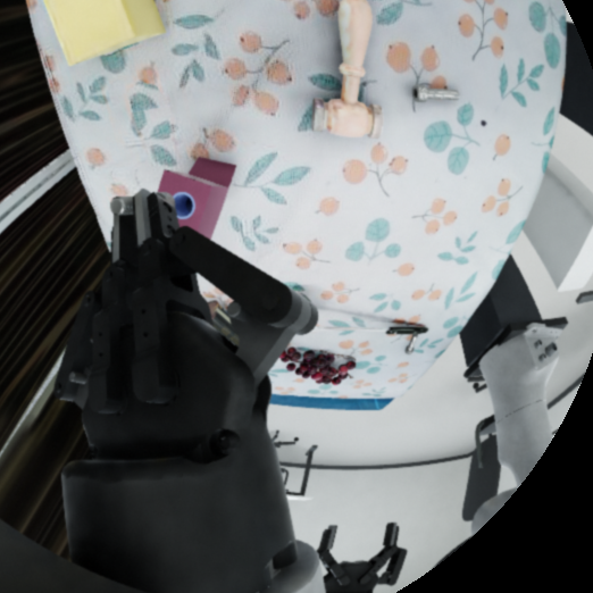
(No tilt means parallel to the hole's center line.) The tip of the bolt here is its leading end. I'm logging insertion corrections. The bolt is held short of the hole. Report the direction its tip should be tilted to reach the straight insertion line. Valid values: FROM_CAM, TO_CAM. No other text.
FROM_CAM

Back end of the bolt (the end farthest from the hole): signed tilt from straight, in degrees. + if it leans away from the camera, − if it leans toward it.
5.0°

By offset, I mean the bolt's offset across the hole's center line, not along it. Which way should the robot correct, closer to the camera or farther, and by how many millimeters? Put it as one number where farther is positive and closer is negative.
+5.8 mm

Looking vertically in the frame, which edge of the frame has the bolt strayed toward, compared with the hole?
The top edge

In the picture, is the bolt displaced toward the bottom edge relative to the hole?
No

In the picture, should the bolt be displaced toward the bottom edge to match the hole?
Yes
